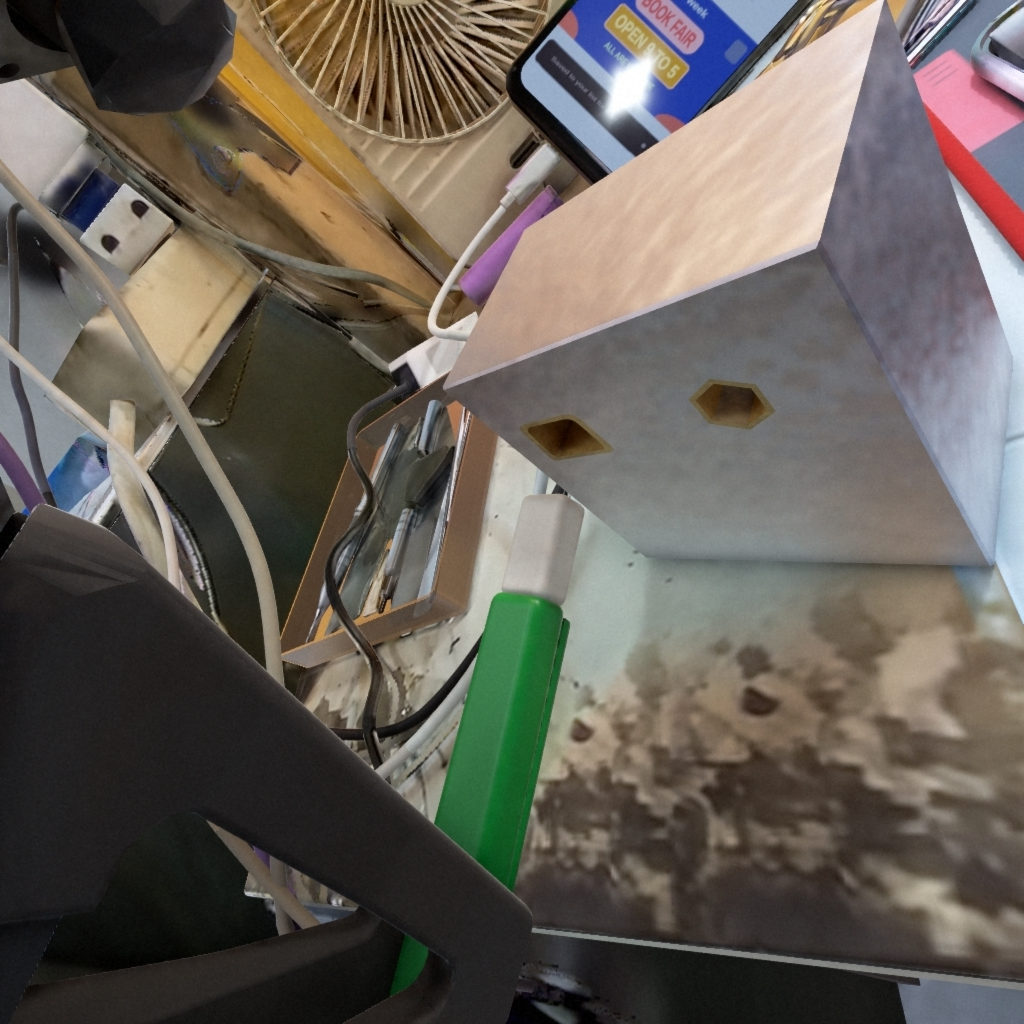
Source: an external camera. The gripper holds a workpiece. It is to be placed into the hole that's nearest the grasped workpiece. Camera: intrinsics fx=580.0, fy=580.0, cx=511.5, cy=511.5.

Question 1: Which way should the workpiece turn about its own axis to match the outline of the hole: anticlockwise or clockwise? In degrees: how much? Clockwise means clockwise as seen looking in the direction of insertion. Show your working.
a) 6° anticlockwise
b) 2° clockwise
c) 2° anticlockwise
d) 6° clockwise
Across its leading end, its midline runs from (533, 500) to (577, 498)
Matched to the hole, that would run from (535, 501) to (575, 497)
So it's rolled about 6° clockwise
=> a

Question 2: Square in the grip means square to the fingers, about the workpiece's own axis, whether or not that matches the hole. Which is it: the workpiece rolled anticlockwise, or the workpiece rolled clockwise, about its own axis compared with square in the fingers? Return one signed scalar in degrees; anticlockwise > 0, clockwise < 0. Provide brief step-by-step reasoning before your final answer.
Across its leading end, its midline runs from (533, 500) to (577, 498)
Square in the fingers, that would run from (535, 500) to (575, 497)
So it's rolled about 5° clockwise
=> -5

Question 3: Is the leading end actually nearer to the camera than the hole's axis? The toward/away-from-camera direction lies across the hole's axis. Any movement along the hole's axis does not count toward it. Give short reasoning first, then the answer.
Leading end at (554, 499), hole at (563, 438)
Gap along the axis ≈ 12.0 mm
Pushed straight in, it lands at (578, 440)
Its miss has a component of 3.5 px nearer to the camera
Scale that way ≈ 2.78 px/mm
Offset = 3.5 / 2.78 = 1.3 mm
=> Yes

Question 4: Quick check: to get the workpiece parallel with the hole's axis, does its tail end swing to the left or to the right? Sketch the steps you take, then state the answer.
Leading end at (554, 499)
50 mm back along its center line: (480, 817)
If it were straight, that would be at (430, 807)
The difference has a component of 52.8 px to the right
At about 7.03 px/mm, that's 52.8 / 7.03 = 7.5 mm
Its tail end leans asin(7.5 / 50) = 9° that way, so its leading end points to the left
=> Left

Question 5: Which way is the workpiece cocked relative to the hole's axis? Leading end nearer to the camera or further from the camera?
Nearer

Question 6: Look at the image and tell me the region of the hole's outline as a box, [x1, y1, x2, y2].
[527, 419, 604, 456]

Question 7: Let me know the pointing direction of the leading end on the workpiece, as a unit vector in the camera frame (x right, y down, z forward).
[0.24, -0.94, 0.24]
